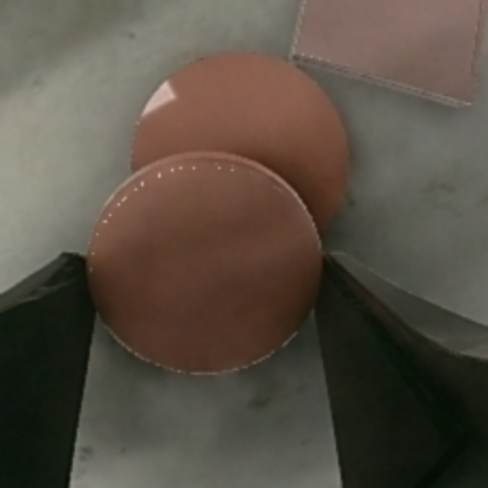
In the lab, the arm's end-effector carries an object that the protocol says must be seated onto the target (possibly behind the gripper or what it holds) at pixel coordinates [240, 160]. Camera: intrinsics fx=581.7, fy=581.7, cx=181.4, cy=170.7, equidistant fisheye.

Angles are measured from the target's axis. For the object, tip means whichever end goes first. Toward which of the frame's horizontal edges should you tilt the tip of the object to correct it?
Toward the bottom edge

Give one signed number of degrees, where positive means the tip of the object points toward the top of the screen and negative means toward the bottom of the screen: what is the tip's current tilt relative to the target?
13

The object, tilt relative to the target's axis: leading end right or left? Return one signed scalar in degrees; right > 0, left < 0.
-1

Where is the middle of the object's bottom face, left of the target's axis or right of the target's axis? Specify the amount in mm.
left, 9 mm

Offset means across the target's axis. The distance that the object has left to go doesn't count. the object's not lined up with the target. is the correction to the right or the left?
to the right

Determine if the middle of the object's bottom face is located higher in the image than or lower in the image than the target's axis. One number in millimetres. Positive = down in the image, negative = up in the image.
25
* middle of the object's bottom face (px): [204, 263]
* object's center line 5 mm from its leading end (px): [204, 271]
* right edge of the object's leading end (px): [317, 261]
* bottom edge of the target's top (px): [239, 270]
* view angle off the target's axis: 4°
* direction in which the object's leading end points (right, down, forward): [0.02, -0.25, 0.97]
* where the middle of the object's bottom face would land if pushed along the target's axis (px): [204, 258]
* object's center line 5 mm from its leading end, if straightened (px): [204, 266]
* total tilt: 13°
